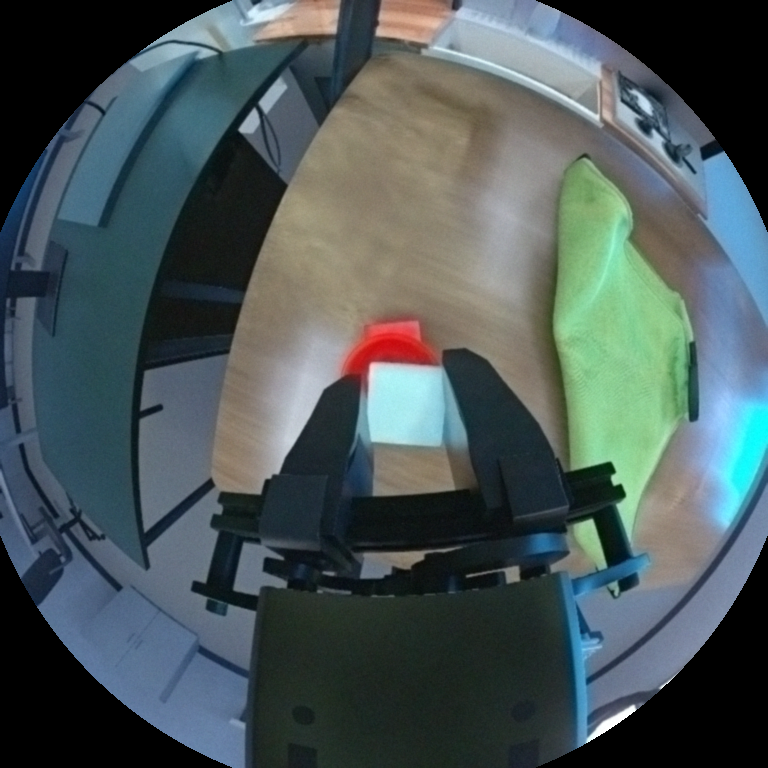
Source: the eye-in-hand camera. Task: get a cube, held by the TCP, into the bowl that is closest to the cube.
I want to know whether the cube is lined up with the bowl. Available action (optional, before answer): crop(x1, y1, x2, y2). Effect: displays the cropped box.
crop(280, 290, 470, 480)
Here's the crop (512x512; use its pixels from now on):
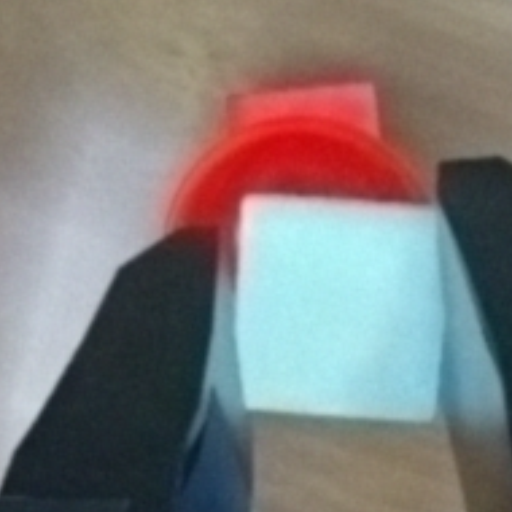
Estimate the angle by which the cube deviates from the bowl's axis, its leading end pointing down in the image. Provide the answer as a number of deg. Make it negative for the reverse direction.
7
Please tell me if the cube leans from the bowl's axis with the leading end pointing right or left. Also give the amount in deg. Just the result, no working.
0 degrees
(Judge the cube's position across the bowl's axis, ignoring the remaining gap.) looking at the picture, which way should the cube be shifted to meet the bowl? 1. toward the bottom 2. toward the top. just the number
1
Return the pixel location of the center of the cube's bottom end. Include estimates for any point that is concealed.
(341, 286)
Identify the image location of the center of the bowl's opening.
(300, 259)
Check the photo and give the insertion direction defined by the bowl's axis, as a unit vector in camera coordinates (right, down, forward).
[0.08, -0.19, 0.98]
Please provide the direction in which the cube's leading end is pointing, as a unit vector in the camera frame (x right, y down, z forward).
[0.08, -0.08, 0.99]
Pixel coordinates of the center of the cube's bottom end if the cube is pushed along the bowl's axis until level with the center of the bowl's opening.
(342, 255)
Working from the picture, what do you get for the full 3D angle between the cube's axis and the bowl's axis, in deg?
7 degrees
